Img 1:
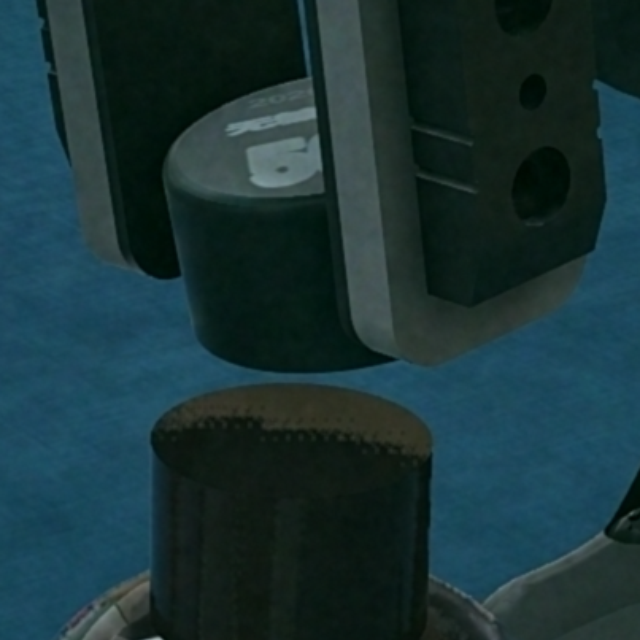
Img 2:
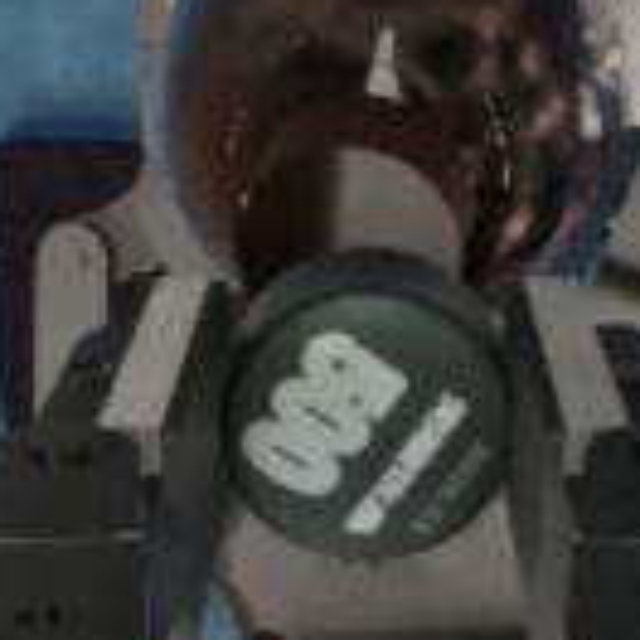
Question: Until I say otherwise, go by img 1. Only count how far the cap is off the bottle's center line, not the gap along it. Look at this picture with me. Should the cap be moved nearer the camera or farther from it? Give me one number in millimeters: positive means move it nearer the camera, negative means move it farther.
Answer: +8.8 mm
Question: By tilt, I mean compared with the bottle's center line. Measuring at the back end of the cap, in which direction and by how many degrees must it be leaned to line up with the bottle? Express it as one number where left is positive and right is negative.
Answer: -10°
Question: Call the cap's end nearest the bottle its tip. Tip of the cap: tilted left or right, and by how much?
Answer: Right by 10°
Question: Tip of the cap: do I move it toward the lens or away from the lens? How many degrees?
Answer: Toward the lens, 2°
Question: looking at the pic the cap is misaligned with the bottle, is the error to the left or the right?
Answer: to the right
